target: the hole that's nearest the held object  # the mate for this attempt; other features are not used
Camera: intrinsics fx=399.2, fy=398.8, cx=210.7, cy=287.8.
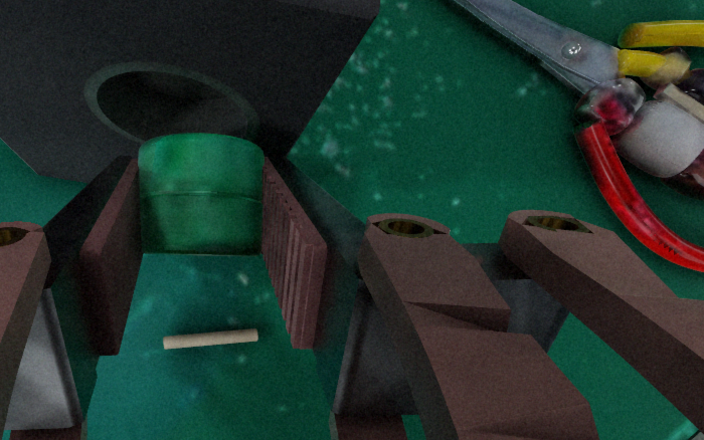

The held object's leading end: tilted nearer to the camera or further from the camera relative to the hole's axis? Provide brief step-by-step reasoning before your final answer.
If it were straight, the held object would be seen about 67° from end-on
It's seen about 75° from end-on
Its back end leans 75 - 67 = 8° further from the camera, so its leading end points nearer to the camera
Final answer: nearer

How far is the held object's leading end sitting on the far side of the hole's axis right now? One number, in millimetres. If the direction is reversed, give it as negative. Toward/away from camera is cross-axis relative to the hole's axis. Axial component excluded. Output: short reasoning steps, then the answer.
Leading end at (201, 150), hole at (173, 118)
Gap along the axis ≈ 6.3 mm
Pushed straight in, it lands at (205, 127)
Its miss has a component of 2.1 px further from the camera
Scale that way ≈ 1.89 px/mm
Offset = 2.1 / 1.89 = 1.1 mm
Final answer: 1.1

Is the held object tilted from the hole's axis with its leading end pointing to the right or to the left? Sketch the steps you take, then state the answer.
Leading end at (201, 150)
20 mm back along its center line: (199, 229)
If it were straight, that would be at (189, 227)
The difference has a component of 11.2 px to the right
At about 3.95 px/mm, that's 11.2 / 3.95 = 2.8 mm
Its back end leans asin(2.8 / 20) = 8° that way, so its leading end points to the left
Final answer: left

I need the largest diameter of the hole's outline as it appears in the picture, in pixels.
155 px

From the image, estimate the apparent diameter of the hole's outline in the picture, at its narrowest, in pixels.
73 px

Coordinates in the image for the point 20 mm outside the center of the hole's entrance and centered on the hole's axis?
(160, 195)

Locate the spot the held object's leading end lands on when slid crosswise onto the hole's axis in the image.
(169, 142)
